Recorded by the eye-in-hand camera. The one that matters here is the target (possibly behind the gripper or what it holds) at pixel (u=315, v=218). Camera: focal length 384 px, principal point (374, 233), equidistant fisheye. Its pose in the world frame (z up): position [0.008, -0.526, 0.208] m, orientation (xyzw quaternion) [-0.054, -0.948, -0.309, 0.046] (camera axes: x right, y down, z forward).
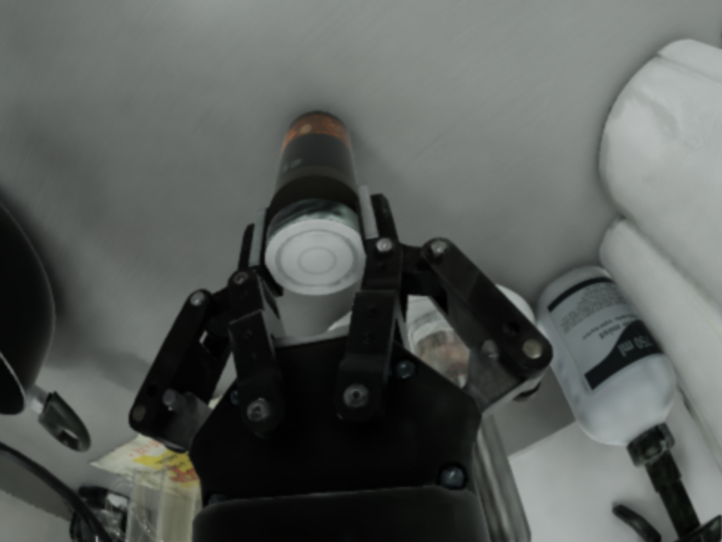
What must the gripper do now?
Tilt the gripped cap's back end 2 degrees to the left and 5 degrees toward the viewer, pivoting on its leading end. Move the gripped cap 4.8 mm toward the viewer. Then guide it straight on.

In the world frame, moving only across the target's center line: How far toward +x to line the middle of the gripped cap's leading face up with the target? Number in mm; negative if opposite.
-0.6

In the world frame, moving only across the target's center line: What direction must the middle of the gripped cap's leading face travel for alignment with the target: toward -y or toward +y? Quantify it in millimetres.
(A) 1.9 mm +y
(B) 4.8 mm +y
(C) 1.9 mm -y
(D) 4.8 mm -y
D

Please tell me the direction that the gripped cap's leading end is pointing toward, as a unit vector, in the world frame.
[0.02, -0.10, -0.99]

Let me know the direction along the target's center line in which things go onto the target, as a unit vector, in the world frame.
[0.00, 0.00, -1.00]
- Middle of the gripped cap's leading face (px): (316, 239)
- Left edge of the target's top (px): (267, 218)
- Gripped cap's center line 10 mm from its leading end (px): (316, 256)
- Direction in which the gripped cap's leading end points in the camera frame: [-0.15, -0.66, 0.74]
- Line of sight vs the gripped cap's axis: 42 degrees
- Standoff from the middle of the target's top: 8.1 mm
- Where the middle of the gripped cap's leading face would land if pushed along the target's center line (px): (316, 227)
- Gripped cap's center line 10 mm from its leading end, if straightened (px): (316, 254)
